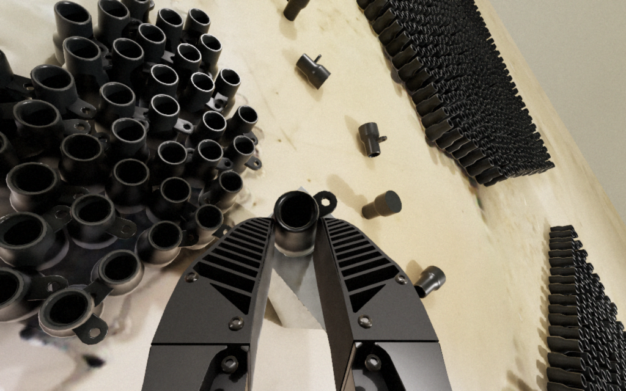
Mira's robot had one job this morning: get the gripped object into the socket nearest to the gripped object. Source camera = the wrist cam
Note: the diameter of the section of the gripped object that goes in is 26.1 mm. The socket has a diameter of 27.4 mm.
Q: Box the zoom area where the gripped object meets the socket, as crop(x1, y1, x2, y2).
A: crop(230, 180, 360, 310)
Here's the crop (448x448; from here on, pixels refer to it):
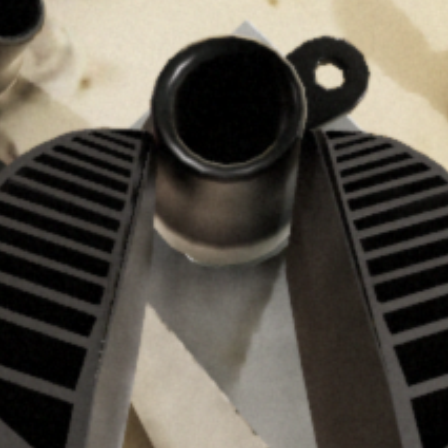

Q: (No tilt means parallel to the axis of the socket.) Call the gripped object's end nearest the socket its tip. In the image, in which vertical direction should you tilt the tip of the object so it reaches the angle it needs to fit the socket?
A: Down

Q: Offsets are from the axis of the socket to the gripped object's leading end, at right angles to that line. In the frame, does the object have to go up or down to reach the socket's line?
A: It has to go up in the frame.

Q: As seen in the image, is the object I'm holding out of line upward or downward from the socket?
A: downward

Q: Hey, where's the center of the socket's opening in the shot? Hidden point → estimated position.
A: (232, 183)

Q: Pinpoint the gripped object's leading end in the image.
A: (225, 180)

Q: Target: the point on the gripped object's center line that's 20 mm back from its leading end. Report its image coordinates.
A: (226, 149)

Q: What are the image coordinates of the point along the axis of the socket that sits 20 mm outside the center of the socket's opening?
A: (201, 147)

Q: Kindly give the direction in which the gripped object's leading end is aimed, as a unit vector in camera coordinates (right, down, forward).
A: [-0.07, 0.34, 0.94]

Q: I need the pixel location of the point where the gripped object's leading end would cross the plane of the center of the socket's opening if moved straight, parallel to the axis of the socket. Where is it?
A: (231, 187)

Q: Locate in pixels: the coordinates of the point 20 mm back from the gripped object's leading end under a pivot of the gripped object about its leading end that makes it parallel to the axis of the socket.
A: (192, 143)

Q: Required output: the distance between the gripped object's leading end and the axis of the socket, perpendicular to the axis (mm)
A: 0.7
